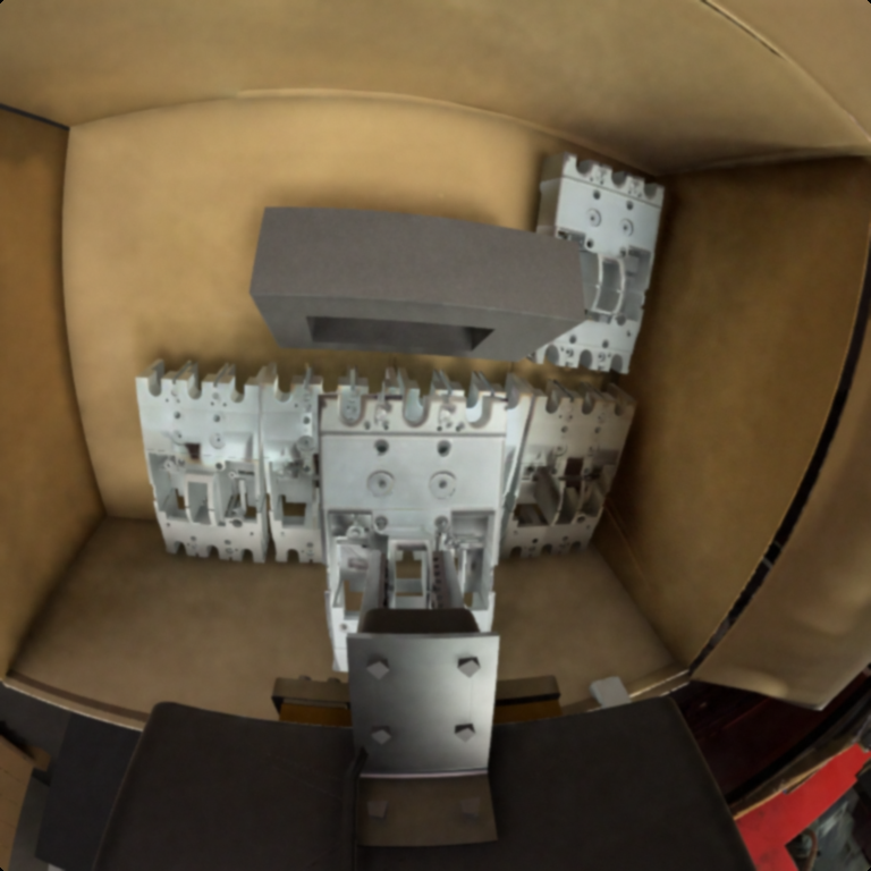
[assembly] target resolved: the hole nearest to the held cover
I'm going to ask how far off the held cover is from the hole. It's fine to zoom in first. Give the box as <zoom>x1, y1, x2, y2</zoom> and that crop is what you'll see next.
<zoom>180, 290, 680, 790</zoom>
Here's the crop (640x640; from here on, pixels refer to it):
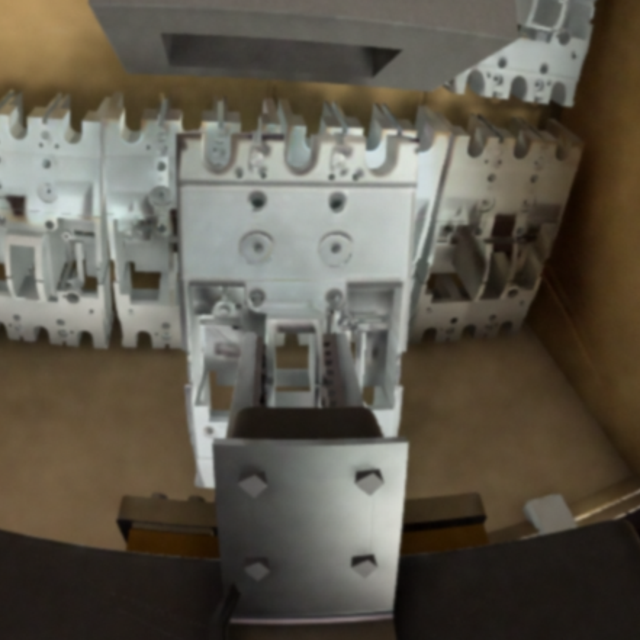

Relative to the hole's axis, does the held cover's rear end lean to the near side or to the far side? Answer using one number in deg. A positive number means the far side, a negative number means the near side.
12

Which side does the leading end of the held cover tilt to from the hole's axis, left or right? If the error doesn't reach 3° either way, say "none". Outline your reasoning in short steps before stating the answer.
Leading end at [297, 133]
50 mm back along its center line: [294, 278]
If it were straight, that would be at [294, 284]
The difference has a component of 0.6 px right
At about 2.96 px/mm, that's 0.6 / 2.96 = 0.2 mm
Its rear end leans asin(0.2 / 50) = 0° that way
=> none

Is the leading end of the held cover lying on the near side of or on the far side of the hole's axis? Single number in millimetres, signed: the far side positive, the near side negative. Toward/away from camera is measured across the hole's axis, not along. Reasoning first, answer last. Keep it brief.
Leading end at [297, 133], hole at [278, 56]
Gap along the axis ≈ 27.5 mm
Pushed straight in, it lands at [299, 54]
Its miss has a component of 2.5 px to the near side
Scale that way ≈ 0.89 px/mm
Offset = 2.5 / 0.89 = 2.8 mm
=> -2.8

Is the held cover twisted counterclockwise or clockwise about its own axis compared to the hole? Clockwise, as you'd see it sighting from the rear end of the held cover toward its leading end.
counterclockwise

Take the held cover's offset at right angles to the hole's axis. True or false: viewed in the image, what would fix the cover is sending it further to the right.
False

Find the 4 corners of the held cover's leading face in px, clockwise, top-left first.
[176, 133], [193, 130], [397, 134], [419, 138]

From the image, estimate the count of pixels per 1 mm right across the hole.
2.9

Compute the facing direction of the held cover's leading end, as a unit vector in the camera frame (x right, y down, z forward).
[0.03, -0.99, -0.13]
